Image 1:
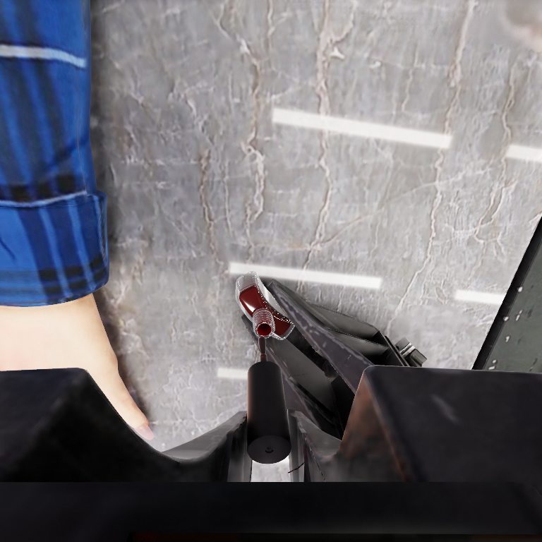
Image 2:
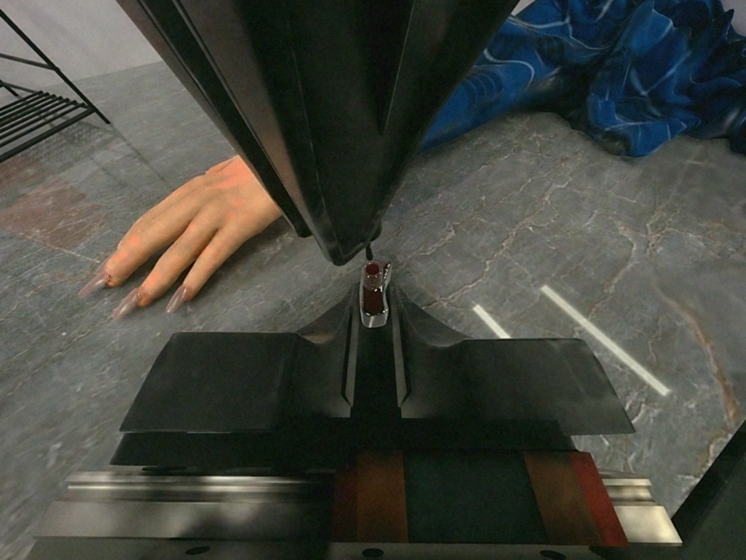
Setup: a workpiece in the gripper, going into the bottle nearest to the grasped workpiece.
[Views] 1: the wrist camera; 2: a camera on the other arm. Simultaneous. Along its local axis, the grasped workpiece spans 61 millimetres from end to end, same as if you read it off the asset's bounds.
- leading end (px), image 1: (261, 338)
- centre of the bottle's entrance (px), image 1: (264, 329)
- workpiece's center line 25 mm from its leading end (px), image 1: (264, 374)
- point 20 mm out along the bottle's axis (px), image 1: (266, 351)
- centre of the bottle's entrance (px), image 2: (372, 269)
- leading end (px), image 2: (370, 258)
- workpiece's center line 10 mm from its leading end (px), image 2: (367, 247)
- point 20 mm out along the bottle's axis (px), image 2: (371, 247)
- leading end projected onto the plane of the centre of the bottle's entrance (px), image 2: (370, 267)
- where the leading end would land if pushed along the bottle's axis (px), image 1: (261, 329)

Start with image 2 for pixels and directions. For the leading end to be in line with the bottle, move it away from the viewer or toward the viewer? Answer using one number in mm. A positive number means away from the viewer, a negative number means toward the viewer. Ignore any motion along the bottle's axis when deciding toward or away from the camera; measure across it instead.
-1.2
